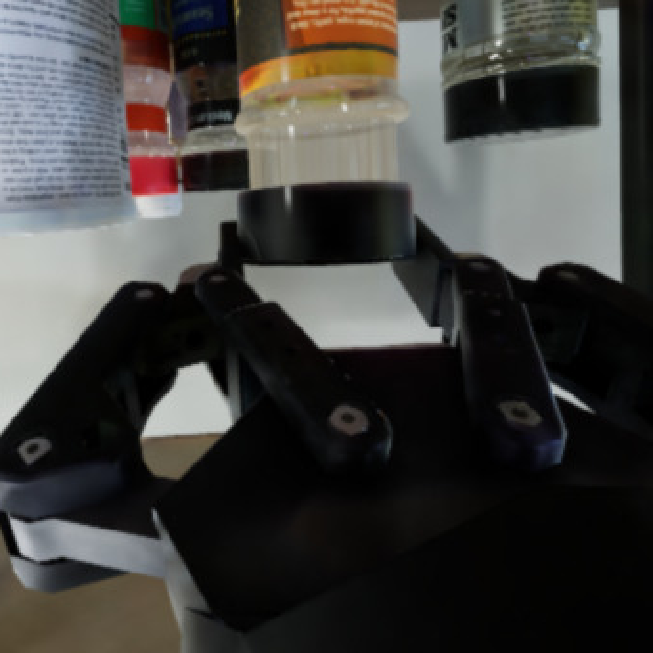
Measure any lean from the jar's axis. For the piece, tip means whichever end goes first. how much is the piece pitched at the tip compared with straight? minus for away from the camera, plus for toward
-5°

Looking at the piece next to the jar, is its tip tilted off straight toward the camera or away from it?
Its tip is tilted off away from the camera.
